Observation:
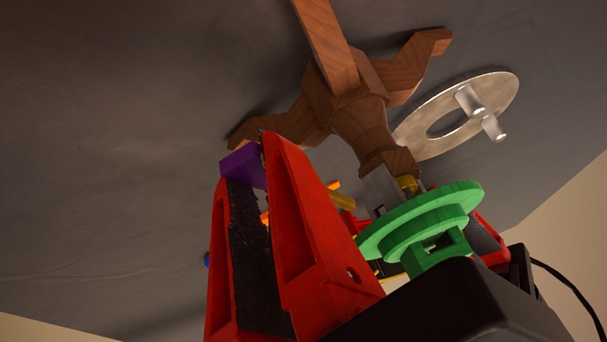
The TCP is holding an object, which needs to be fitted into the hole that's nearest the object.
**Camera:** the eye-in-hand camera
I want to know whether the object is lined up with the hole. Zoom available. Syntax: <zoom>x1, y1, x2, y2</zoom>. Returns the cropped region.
<zoom>310, 150, 410, 250</zoom>
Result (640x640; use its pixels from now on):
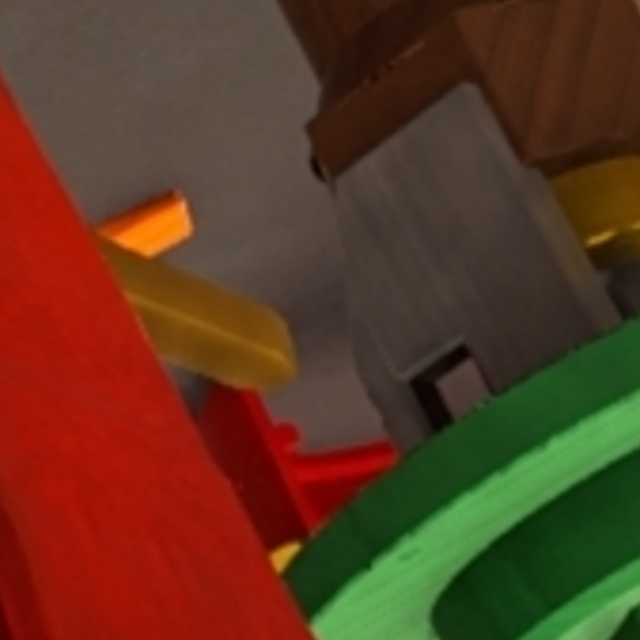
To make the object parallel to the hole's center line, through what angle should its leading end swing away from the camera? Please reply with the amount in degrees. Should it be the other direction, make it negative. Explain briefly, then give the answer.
Leading end at (277, 357)
10 mm back along its center line: (199, 325)
If it were straight, that would be at (192, 354)
The difference has a component of 5.3 px towards the camera
At about 11.9 px/mm, that's 5.3 / 11.9 = 0.4 mm
Its tail end leans asin(0.4 / 10) = 2° that way, so its leading end points away from the camera
Answer: -2
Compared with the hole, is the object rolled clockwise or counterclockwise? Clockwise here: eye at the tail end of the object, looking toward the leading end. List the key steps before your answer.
Across its leading end, its midline runs from (268, 324) to (285, 389)
Matched to the hole, that would run from (265, 326) to (289, 387)
So it's rolled about 7° clockwise
Answer: clockwise
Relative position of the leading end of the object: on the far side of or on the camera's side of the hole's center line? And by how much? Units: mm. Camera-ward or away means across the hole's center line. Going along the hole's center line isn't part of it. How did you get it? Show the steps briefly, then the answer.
Leading end at (277, 357), hole at (448, 394)
Gap along the axis ≈ 23.6 mm
Pushed straight in, it lands at (455, 362)
Its miss has a component of 5.8 px towards the camera
Scale that way ≈ 11.32 px/mm
Offset = 5.8 / 11.32 = 0.5 mm
Answer: camera's side, 0.5 mm
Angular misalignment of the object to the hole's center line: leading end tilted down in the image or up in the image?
down
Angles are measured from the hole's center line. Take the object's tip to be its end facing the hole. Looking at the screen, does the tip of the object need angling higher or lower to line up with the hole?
Higher
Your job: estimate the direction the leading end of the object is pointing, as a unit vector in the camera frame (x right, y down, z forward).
[0.60, 0.27, 0.75]
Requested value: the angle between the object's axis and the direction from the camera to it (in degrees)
34 degrees
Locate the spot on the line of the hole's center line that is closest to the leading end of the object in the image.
(270, 391)
